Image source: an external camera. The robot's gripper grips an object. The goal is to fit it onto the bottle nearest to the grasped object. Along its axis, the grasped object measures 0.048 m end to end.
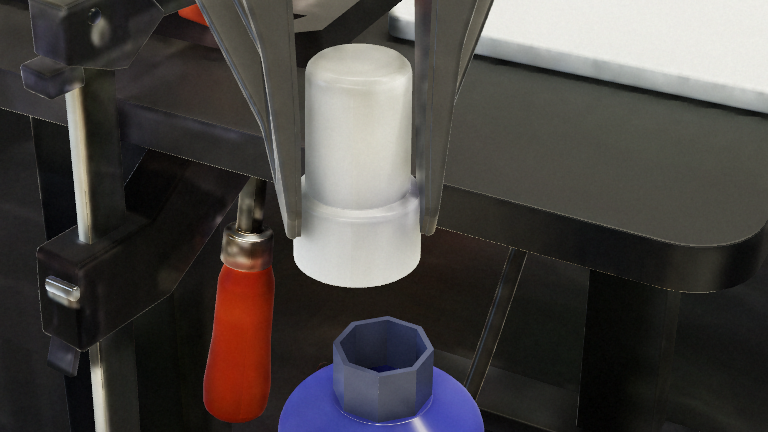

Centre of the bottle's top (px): (383, 345)
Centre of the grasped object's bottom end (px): (357, 255)
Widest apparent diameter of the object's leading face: 126 px
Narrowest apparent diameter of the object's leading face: 64 px
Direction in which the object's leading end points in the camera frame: [-0.01, 0.88, 0.48]
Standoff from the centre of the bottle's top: 25.3 mm
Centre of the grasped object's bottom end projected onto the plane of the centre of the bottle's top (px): (356, 344)
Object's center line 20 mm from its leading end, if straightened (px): (357, 180)
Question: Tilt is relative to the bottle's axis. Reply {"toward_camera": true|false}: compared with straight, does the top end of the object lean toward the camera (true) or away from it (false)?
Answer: {"toward_camera": false}
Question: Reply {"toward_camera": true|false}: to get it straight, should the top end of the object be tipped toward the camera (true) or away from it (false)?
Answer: {"toward_camera": true}
